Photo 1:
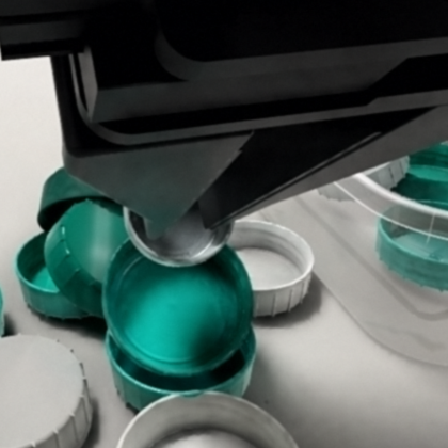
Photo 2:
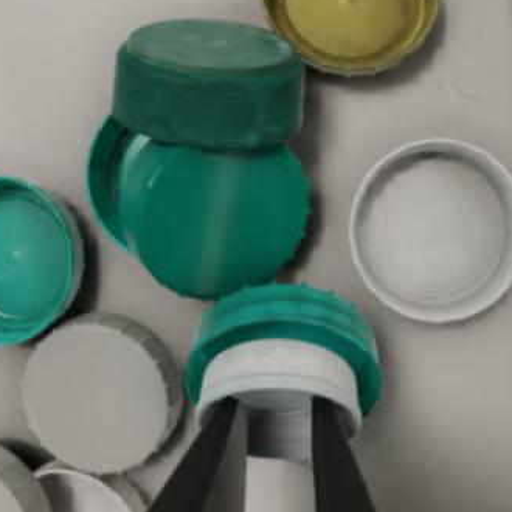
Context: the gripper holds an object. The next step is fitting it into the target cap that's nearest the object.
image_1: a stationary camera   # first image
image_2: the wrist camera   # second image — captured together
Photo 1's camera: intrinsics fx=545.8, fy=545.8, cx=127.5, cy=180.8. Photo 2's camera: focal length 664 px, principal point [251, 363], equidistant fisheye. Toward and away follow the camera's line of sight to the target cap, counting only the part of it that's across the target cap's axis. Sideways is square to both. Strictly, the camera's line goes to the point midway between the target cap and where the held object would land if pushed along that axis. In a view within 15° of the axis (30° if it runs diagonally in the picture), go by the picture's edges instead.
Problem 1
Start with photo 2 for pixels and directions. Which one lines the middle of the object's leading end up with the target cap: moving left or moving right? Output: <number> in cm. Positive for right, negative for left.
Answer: 0.1

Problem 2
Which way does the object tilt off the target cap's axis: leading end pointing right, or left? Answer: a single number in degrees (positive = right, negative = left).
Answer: -1

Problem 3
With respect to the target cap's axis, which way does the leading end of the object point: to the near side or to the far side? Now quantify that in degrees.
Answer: 9° to the near side

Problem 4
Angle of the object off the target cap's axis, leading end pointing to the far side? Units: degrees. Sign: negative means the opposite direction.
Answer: -9

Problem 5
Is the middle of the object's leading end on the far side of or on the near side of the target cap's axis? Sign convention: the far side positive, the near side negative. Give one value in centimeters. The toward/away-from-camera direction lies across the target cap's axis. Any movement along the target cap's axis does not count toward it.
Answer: -1.8

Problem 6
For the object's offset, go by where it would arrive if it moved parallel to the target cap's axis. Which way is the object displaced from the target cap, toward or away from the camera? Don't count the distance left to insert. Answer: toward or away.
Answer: toward
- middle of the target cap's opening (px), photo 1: [178, 293]
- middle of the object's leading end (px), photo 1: [173, 217]
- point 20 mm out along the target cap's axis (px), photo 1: [192, 271]
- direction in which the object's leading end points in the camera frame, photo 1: [-0.10, 0.30, 0.95]
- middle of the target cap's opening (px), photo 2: [282, 388]
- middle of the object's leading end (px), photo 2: [279, 375]
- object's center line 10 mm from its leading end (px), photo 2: [277, 427]
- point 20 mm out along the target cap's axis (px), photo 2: [278, 473]
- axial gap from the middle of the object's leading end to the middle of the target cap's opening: 1.1 cm
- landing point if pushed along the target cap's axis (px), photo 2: [282, 330]
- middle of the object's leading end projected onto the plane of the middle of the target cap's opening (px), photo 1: [167, 232]

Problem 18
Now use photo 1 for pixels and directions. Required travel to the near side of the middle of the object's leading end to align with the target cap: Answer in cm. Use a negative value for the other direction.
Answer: 1.5

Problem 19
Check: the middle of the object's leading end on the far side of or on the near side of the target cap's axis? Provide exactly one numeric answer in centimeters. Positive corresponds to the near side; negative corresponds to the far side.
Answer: -1.5
